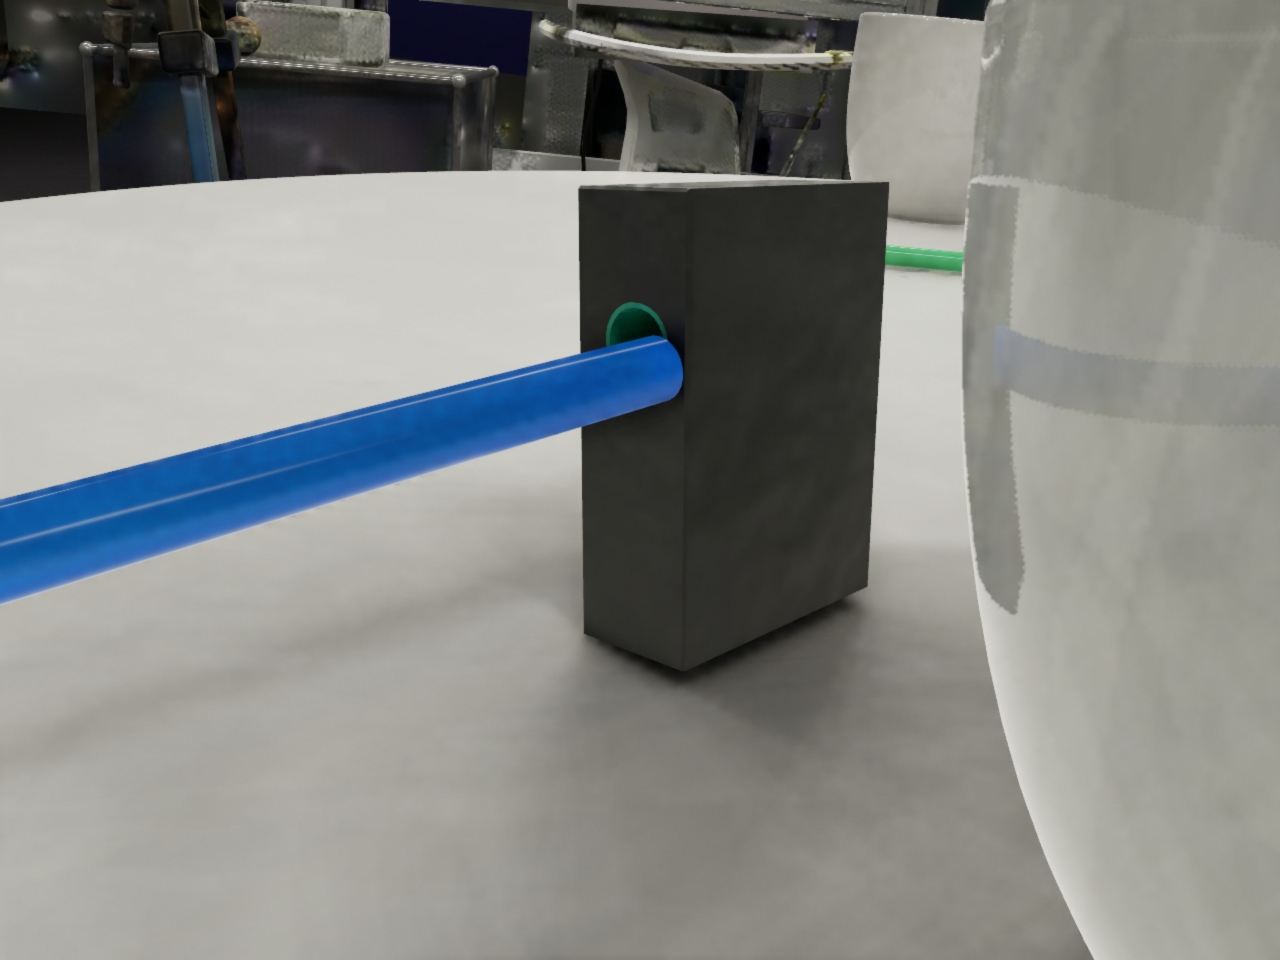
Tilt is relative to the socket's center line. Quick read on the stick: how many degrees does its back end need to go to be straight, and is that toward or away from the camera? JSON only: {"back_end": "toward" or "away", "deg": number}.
{"back_end": "toward", "deg": 2}
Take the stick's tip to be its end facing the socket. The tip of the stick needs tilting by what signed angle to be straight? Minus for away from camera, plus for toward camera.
-2°
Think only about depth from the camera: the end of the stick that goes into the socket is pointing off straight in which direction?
Toward the camera
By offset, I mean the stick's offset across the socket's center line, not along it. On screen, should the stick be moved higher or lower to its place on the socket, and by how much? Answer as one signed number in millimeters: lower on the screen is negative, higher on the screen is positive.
+3.4 mm
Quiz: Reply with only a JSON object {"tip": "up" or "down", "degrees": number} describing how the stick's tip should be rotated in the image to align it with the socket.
{"tip": "down", "degrees": 4}
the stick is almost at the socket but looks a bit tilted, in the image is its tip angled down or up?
its tip is angled up.
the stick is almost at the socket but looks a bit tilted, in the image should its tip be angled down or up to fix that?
its tip should be angled down.
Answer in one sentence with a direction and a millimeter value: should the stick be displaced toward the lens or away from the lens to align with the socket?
It should be displaced 3.7 mm away from the lens.
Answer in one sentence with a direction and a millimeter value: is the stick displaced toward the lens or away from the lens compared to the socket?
It is displaced 3.7 mm toward the lens.
